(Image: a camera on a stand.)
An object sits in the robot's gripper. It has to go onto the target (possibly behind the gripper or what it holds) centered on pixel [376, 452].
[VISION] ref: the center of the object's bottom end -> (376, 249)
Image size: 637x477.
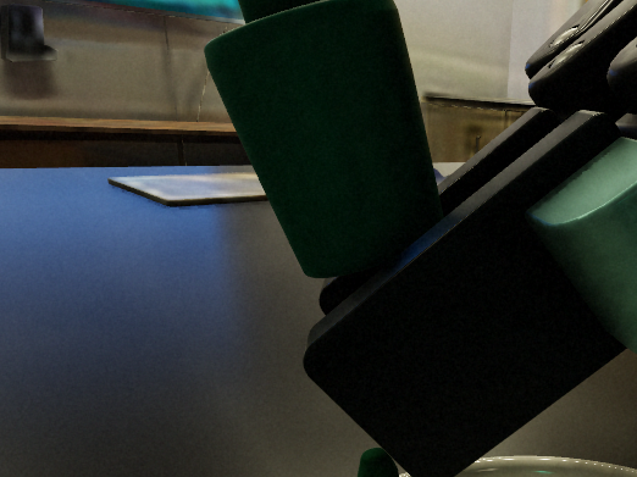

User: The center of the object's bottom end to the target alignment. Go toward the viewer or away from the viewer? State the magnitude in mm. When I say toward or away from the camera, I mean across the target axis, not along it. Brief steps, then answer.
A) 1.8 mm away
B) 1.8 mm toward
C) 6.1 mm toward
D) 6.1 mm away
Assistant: Bottom at (376, 249), target at (376, 452)
Gap along the axis ≈ 25.2 mm
Pushed straight on, it lands at (378, 444)
Its miss has a component of 7.1 px away from the viewer
Scale that way ≈ 3.96 px/mm
Offset = 7.1 / 3.96 = 1.8 mm
=> B
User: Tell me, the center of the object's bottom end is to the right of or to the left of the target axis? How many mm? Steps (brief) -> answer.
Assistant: Bottom at (376, 249), target at (376, 452)
Gap along the axis ≈ 25.2 mm
Pushed straight on, it lands at (378, 444)
Its miss has a component of 2.0 px to the right
Scale that way ≈ 7.99 px/mm
Offset = 2.0 / 7.99 = 0.3 mm
=> right, 0.3 mm
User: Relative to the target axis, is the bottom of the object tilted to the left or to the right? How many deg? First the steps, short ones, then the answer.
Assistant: Bottom at (376, 249)
20 mm back along its center line: (306, 58)
If it were straight, that would be at (375, 51)
The difference has a component of 69.7 px to the left
At about 10.35 px/mm, that's 69.7 / 10.35 = 6.7 mm
Its back end leans asin(6.7 / 20) = 20° that way, so its bottom points to the right
=> right, 20 deg
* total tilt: 20 deg
